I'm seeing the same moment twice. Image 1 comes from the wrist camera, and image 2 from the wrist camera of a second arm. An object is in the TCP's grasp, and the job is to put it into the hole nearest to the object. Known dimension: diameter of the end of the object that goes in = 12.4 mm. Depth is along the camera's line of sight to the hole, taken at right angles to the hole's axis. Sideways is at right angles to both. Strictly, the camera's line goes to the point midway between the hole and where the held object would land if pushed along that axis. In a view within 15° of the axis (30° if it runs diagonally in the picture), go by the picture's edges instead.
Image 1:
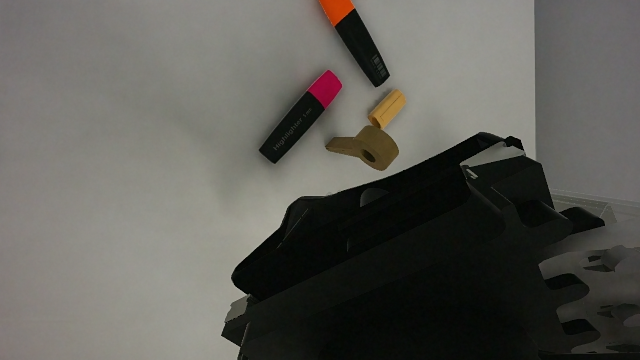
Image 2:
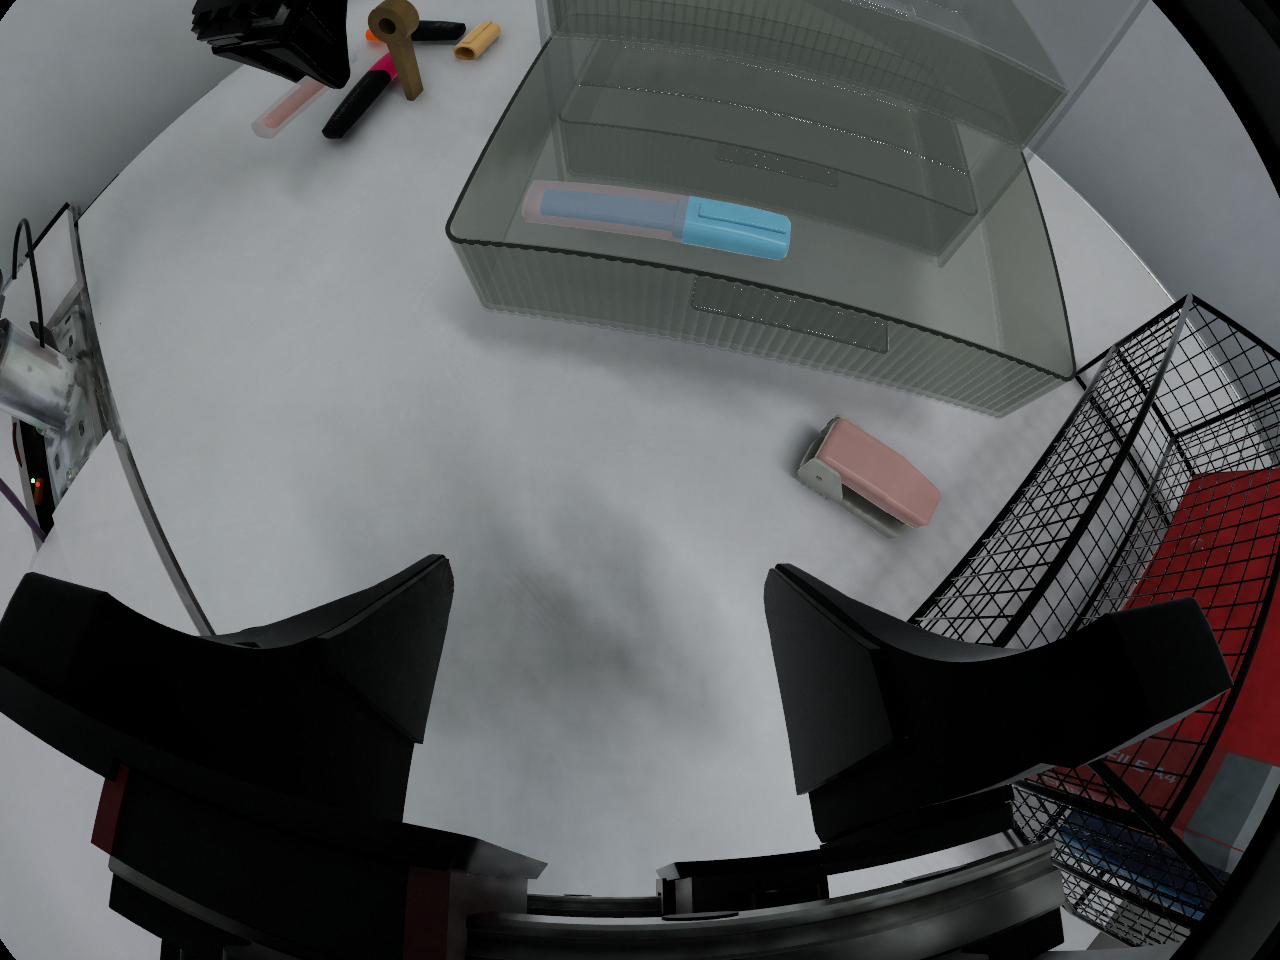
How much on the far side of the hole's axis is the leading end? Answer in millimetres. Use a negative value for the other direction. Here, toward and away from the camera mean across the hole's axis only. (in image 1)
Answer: -1.6
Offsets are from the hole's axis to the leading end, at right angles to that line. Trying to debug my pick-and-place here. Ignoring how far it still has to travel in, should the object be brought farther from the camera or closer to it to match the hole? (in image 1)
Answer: Farther
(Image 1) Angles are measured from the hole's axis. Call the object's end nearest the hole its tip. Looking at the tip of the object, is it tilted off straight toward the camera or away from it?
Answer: Away
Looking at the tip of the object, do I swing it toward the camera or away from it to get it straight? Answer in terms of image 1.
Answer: Toward
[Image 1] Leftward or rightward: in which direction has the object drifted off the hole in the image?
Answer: Rightward
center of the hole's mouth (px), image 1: (367, 155)
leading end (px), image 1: (341, 190)
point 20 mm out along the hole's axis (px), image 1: (351, 174)
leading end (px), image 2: (358, 49)
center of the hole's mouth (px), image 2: (387, 26)
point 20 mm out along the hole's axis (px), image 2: (370, 41)
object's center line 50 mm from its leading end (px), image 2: (305, 90)
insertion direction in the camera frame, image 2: [0.32, -0.92, 0.23]
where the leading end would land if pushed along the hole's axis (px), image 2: (387, 23)
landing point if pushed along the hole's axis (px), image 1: (370, 157)
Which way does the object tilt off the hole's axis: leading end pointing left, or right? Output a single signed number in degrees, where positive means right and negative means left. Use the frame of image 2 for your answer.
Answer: +7
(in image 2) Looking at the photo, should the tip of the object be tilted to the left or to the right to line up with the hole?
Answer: To the left.
